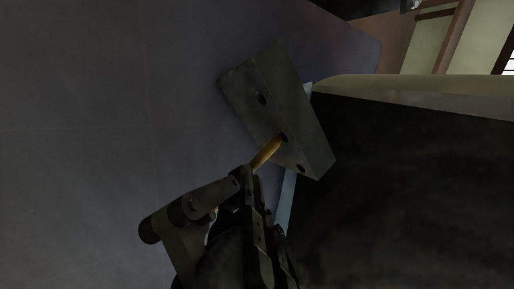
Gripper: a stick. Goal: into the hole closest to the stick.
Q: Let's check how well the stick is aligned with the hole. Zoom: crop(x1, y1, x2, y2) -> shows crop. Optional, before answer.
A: crop(210, 110, 310, 210)
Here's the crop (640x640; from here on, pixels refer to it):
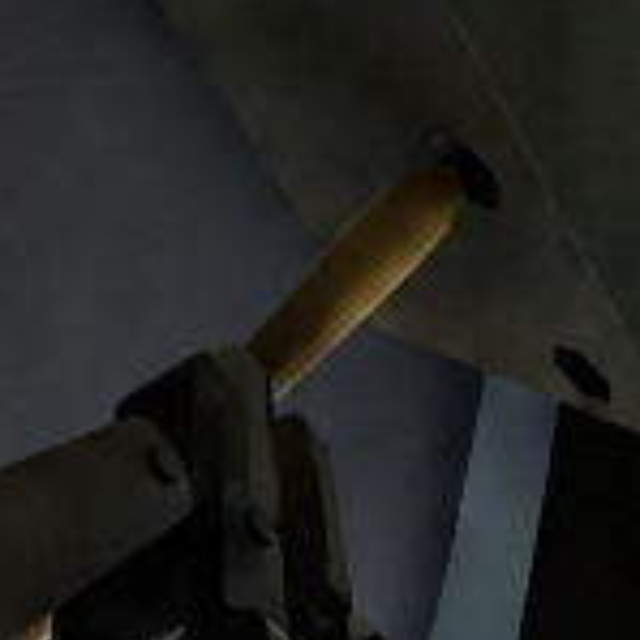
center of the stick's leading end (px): (450, 173)
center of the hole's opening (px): (465, 173)
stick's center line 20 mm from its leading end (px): (378, 248)
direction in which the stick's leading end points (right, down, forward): [0.67, -0.67, 0.33]
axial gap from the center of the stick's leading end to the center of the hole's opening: 2.1 mm
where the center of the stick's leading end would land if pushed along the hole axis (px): (458, 166)

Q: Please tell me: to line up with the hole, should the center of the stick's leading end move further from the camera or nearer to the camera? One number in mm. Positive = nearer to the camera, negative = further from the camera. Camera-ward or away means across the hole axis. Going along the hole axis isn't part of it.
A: 0.1

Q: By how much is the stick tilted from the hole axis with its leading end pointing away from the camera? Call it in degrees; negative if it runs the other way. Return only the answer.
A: 2

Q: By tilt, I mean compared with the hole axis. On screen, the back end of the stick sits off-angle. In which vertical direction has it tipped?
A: Down
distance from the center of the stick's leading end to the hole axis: 1.8 mm
